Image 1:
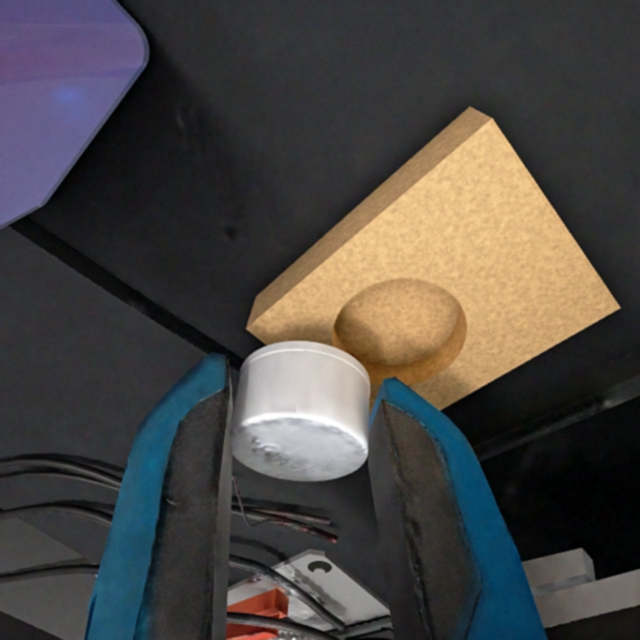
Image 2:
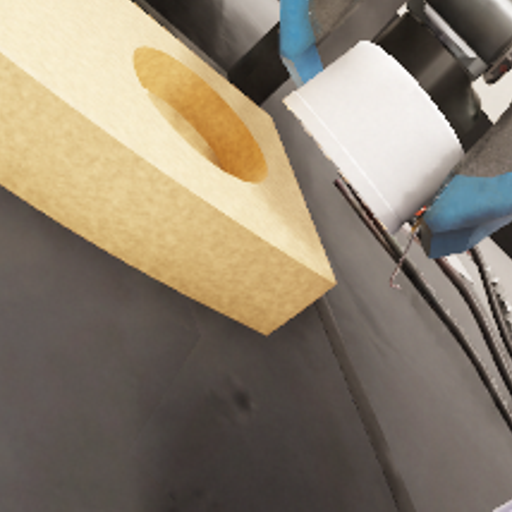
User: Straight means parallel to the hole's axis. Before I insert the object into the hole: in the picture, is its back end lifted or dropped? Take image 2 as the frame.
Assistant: Dropped
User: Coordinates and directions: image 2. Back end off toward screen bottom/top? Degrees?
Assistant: Toward screen bottom, 5°
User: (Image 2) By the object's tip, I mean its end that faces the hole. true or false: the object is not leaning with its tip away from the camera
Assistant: true
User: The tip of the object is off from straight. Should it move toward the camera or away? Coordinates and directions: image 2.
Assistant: away
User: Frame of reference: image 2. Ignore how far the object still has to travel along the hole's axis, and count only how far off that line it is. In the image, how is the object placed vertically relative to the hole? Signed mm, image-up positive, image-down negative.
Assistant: -31 mm
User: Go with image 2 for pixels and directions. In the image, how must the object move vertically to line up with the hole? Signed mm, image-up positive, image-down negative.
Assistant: +31 mm
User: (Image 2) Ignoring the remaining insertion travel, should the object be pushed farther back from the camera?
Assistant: No.
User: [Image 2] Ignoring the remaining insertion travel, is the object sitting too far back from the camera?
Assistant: Yes.
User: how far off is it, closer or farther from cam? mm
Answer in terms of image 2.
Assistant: farther, 2 mm
